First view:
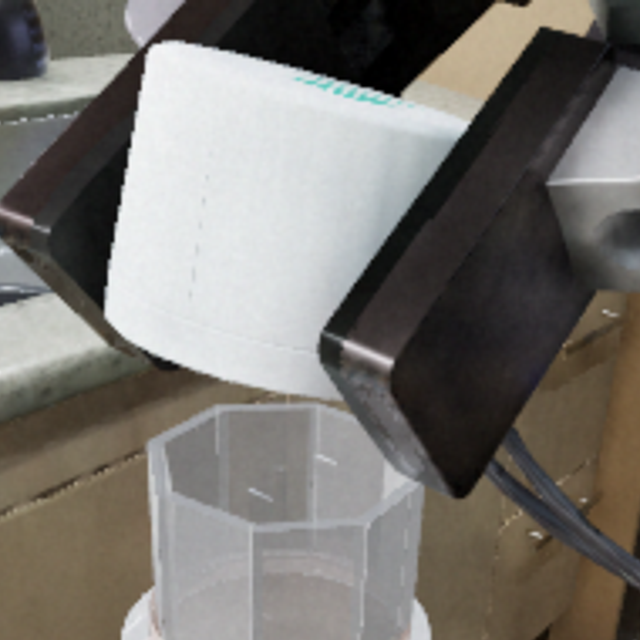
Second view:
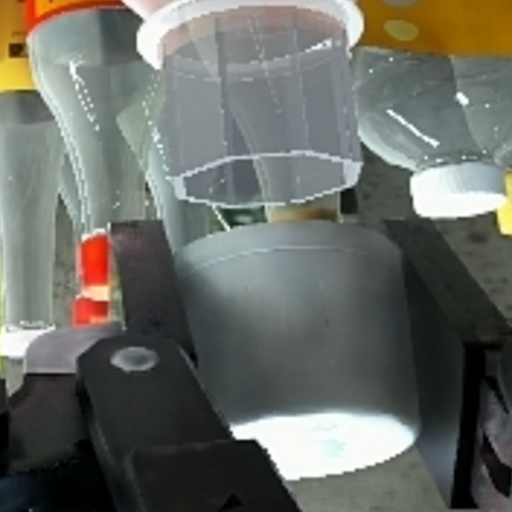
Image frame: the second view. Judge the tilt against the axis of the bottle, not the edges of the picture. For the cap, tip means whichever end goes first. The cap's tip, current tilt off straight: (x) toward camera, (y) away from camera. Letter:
y
